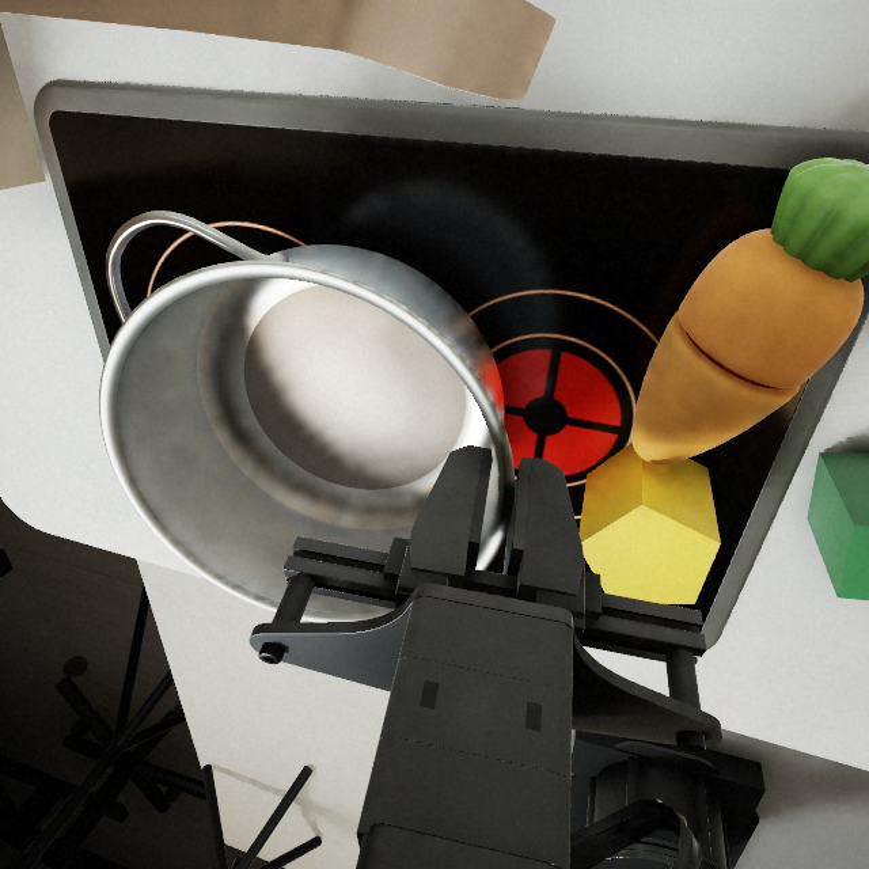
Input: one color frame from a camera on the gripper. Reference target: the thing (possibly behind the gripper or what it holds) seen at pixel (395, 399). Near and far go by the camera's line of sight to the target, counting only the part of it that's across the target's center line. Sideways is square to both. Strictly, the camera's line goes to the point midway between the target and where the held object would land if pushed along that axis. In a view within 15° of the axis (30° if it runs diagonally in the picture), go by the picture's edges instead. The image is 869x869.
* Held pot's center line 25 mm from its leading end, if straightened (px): (321, 429)
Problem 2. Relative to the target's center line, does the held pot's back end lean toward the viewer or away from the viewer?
Toward
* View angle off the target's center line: 35 degrees
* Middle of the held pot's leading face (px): (352, 396)
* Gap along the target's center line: 12.9 mm
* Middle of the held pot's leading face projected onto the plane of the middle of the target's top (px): (366, 381)
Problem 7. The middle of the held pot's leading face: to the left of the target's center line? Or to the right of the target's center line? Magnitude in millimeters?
12.7 mm left
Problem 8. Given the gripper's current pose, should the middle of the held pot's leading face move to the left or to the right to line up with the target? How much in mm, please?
12.7 mm right
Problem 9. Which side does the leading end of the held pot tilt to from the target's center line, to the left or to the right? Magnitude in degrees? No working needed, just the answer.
5 degrees left
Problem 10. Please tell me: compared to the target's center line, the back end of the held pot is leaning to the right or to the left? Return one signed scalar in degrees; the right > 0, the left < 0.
5
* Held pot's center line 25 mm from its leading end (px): (330, 430)
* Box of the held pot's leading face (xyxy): [224, 258, 487, 504]
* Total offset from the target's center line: 12.8 mm
